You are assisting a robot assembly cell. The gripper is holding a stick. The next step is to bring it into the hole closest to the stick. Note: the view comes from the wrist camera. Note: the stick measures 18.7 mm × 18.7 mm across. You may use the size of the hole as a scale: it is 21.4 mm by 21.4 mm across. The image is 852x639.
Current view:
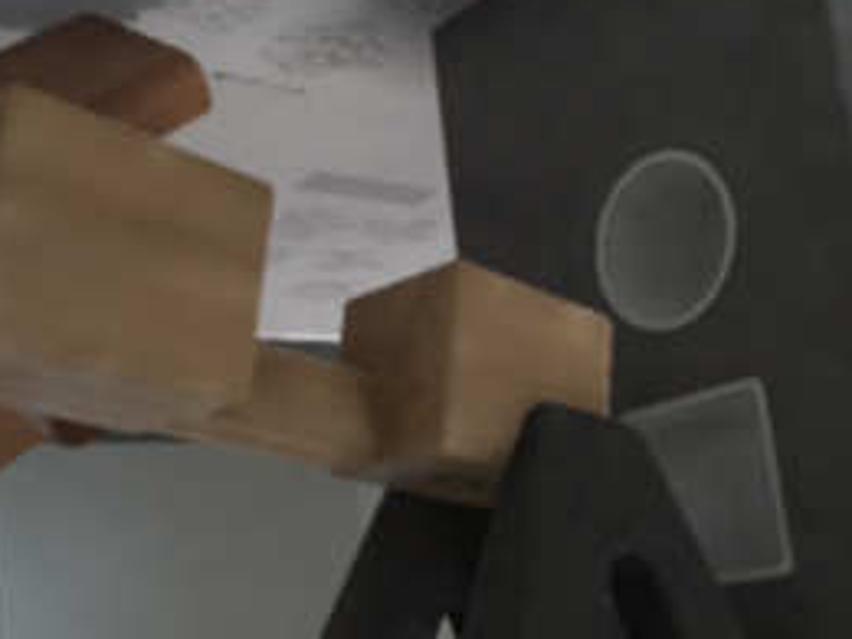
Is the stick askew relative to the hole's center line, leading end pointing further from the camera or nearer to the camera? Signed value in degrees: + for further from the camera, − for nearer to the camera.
-1
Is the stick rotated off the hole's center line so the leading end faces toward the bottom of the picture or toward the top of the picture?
down
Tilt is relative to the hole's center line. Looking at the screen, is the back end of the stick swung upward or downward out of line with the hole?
upward
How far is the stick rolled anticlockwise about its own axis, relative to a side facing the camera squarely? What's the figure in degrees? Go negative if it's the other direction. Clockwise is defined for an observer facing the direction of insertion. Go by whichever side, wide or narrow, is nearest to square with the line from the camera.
+20
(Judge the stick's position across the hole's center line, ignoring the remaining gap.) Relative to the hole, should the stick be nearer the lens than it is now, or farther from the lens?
Farther
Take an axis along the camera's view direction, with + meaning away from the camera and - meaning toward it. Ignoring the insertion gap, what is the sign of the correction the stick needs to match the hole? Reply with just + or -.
+
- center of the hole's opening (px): (700, 488)
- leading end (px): (549, 416)
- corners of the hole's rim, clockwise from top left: (625, 421), (755, 385), (785, 565), (648, 585)
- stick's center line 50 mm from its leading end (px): (96, 281)
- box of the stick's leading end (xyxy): [486, 316, 616, 510]
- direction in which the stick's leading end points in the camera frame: [0.69, 0.25, 0.68]
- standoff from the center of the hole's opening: 27 mm
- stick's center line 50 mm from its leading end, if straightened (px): (84, 404)
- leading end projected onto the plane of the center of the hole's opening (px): (705, 420)
